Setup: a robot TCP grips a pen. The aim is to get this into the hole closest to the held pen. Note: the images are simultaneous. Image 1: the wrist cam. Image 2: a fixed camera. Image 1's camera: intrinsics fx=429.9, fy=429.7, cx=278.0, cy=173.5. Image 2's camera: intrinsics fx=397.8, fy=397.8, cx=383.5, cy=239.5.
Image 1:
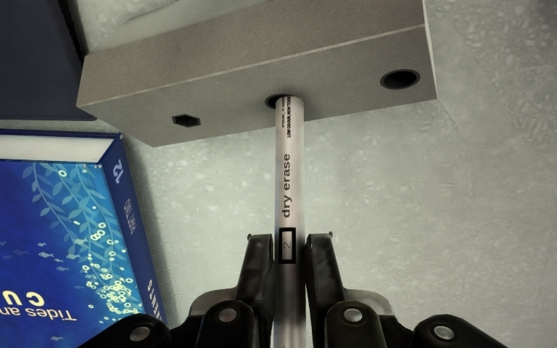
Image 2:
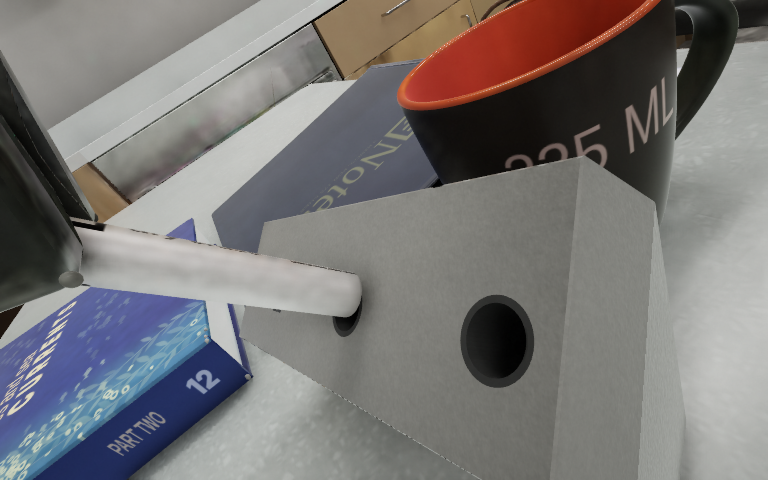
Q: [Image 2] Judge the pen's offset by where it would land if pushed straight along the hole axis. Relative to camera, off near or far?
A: Near

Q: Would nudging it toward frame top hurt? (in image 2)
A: Yes

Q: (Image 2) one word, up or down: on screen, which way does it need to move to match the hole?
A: down
